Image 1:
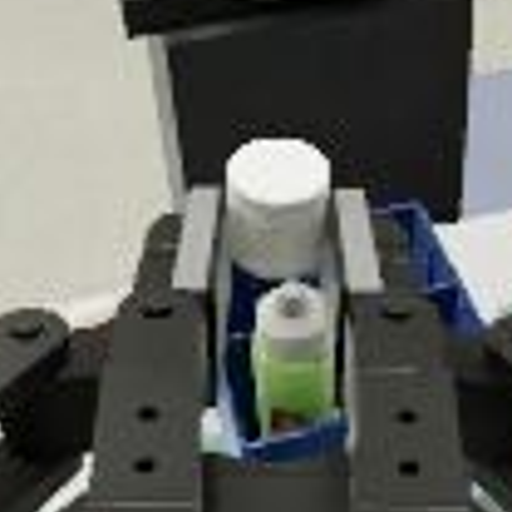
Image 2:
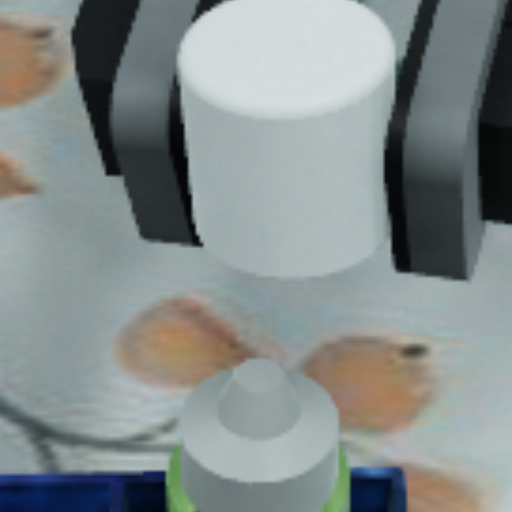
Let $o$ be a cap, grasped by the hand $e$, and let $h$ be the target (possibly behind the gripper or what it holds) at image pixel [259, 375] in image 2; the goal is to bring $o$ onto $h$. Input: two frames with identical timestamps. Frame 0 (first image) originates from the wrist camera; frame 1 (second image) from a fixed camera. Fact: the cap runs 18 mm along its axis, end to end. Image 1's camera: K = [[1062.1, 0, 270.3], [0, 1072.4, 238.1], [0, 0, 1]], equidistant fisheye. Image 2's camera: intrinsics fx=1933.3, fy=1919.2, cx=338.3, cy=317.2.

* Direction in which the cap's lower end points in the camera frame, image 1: [-0.01, 0.73, 0.69]
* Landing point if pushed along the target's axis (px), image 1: (281, 307)
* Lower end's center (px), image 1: (277, 245)
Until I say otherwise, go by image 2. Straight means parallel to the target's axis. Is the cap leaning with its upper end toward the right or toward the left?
Its upper end is leaning toward the left.
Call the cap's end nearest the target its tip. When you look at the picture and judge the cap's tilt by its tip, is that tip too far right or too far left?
The tip is too far right.
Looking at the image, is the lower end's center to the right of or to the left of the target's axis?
Right
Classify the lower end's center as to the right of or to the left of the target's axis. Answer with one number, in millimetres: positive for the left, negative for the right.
-3.1
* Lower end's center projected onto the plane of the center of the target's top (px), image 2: (292, 342)
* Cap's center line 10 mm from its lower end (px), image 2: (290, 124)
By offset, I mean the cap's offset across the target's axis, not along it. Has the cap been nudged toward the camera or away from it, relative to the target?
Away from it
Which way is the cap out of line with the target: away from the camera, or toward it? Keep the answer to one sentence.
It is out of line away from the camera.
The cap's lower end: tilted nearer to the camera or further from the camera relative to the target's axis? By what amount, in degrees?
Nearer, 2°
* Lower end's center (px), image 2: (296, 215)
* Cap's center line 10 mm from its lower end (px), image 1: (277, 204)
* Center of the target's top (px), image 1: (291, 289)
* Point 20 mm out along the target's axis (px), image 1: (286, 211)
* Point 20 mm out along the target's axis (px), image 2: (260, 213)
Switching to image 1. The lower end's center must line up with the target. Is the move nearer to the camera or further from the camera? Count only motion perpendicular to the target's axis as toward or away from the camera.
Further
